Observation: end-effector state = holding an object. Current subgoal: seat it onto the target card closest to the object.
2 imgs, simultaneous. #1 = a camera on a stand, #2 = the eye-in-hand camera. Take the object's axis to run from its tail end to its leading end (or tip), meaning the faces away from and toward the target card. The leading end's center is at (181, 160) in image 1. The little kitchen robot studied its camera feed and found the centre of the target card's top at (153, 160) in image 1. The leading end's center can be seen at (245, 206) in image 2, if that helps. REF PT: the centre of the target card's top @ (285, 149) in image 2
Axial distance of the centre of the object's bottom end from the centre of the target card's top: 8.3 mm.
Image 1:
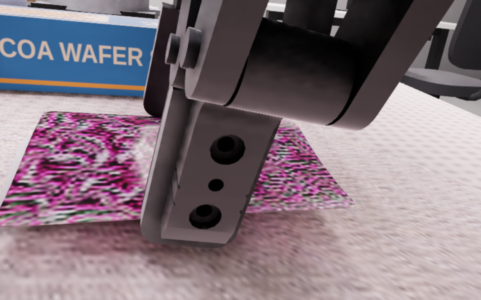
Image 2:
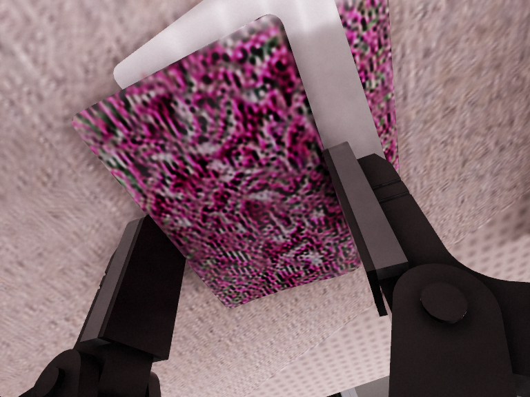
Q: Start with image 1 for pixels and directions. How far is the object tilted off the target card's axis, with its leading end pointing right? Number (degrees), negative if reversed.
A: 0

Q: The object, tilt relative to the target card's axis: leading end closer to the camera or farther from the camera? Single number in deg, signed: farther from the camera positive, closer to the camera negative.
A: 8

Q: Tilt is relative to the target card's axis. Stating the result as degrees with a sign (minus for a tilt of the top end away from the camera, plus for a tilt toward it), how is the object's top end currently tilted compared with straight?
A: +8°

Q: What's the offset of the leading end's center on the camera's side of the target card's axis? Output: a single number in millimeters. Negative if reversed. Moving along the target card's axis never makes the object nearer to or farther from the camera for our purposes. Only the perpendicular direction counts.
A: 18

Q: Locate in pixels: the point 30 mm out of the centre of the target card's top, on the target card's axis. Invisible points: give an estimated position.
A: (155, 74)

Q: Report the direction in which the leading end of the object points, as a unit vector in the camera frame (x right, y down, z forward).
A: [-0.11, 0.87, 0.48]

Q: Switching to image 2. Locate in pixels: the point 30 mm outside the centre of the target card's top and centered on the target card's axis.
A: (314, 200)

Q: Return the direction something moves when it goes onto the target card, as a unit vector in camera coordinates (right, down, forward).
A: [-0.15, -0.53, 0.83]

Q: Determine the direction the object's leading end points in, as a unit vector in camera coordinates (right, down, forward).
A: [-0.02, -0.57, 0.82]

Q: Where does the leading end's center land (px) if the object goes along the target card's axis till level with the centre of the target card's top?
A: (243, 192)

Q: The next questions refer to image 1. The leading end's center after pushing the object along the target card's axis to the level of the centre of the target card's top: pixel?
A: (180, 185)

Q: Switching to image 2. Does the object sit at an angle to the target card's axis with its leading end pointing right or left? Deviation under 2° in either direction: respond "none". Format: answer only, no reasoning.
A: right
